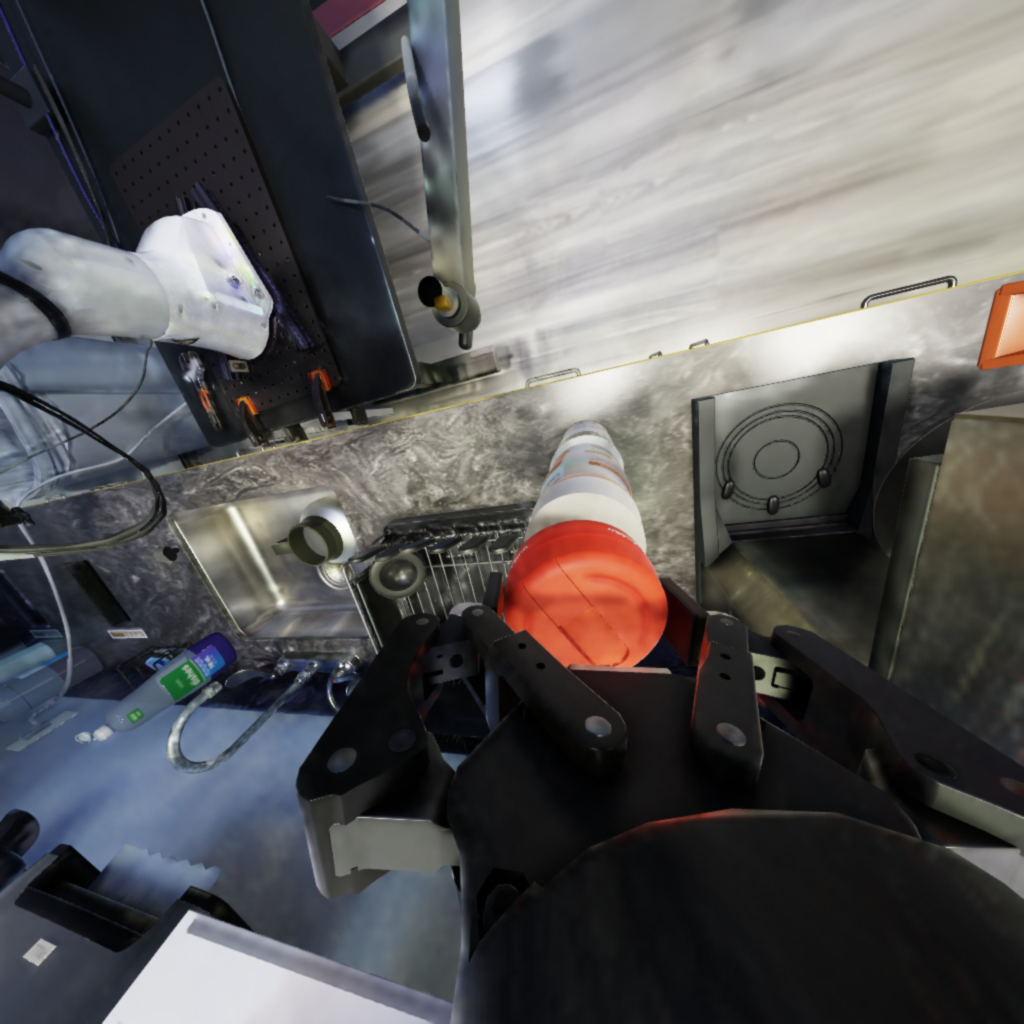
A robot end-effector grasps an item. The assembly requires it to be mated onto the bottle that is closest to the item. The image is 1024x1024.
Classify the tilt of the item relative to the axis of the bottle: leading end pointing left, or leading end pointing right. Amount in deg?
left, 10°
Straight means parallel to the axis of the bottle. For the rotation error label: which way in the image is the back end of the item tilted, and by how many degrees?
Right, 10°
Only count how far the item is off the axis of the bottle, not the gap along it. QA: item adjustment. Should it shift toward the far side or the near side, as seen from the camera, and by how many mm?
Near side, 12.8 mm
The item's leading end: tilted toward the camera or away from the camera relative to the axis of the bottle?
toward
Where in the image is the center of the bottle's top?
(581, 551)
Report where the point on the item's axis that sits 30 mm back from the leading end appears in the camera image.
(585, 625)
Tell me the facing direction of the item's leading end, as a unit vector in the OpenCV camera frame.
[0.03, -0.41, 0.91]
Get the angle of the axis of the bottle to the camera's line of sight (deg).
28°
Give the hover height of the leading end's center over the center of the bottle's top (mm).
12.1 mm
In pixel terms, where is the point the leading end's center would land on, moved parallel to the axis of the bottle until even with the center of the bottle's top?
(576, 571)
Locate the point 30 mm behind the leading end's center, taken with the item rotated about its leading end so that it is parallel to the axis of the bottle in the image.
(573, 622)
